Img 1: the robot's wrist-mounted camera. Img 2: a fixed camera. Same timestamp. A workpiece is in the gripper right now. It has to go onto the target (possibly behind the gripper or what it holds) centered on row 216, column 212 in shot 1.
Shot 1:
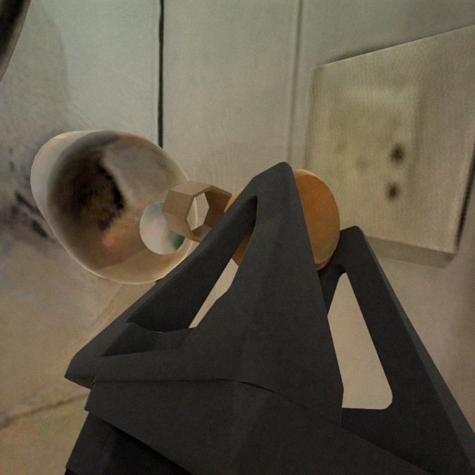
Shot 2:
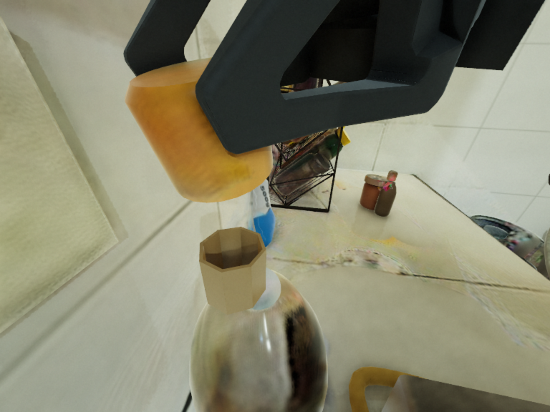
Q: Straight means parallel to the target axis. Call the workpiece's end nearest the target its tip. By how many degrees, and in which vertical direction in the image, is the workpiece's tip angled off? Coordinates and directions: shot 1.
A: 17.1° down
